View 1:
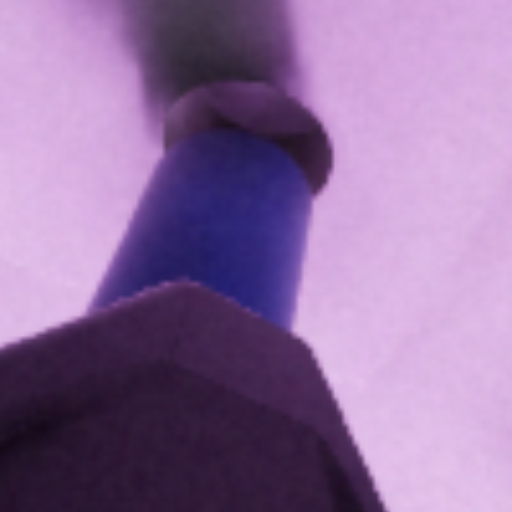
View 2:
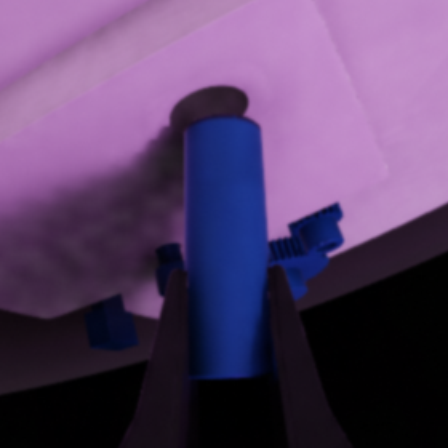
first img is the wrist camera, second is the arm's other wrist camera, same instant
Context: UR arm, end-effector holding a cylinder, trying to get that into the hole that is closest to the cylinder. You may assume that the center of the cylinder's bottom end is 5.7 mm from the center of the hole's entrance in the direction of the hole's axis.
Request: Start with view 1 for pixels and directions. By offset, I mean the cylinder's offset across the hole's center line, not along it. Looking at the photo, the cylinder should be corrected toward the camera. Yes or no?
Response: Yes
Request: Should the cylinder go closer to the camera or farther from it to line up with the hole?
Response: Closer
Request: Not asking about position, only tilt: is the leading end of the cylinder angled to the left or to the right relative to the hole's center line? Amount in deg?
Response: 1° left
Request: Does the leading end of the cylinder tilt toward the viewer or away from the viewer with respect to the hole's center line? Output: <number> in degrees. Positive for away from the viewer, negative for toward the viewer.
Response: 15
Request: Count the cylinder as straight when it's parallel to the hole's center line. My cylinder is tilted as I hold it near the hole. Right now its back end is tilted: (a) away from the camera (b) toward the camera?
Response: b
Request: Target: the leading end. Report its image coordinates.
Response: [230, 200]
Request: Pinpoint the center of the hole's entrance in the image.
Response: [246, 152]
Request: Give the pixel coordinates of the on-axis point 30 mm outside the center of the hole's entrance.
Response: [168, 385]
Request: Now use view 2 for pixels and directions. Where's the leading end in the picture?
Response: [222, 130]
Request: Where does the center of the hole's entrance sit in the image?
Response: [209, 112]
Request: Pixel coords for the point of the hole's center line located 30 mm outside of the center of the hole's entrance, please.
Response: [249, 239]
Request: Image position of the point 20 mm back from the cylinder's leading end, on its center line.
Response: [225, 223]
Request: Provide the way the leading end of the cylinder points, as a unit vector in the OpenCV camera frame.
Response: [-0.05, -0.88, 0.48]
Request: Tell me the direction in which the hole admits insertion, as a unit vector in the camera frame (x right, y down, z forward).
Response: [-0.28, -0.79, 0.55]
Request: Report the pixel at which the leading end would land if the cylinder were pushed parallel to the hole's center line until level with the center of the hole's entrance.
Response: [216, 108]
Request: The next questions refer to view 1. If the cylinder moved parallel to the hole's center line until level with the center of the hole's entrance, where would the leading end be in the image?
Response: [242, 163]
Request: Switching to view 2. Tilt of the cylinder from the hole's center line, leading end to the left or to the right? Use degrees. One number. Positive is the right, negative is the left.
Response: 14
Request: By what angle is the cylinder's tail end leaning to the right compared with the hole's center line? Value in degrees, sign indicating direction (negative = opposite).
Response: -14
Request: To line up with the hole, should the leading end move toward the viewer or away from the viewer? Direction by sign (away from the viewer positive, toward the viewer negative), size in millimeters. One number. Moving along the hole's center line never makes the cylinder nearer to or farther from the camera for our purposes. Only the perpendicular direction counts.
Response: 0.5
